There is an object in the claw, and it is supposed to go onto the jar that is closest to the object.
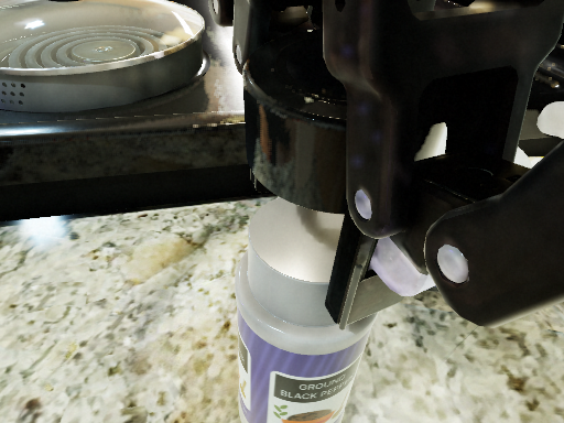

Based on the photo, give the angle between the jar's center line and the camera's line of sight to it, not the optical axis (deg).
49
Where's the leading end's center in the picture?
[337, 150]
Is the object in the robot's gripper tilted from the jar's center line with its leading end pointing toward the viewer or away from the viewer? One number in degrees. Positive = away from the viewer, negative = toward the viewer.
6
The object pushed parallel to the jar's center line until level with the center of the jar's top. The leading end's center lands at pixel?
[323, 232]
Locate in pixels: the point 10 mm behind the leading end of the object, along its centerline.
[342, 114]
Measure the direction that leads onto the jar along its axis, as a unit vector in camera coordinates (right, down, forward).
[-0.06, 0.78, 0.63]
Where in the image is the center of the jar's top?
[315, 231]
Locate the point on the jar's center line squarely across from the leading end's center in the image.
[327, 150]
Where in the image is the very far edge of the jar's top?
[321, 193]
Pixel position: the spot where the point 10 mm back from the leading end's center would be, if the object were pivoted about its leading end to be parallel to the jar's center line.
[343, 112]
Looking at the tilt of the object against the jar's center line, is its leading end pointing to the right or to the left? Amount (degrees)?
1 deg right
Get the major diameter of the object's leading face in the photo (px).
184
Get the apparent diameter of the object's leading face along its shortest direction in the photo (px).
110
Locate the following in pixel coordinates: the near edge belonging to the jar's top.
[306, 282]
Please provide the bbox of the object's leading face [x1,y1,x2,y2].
[246, 104, 429, 214]
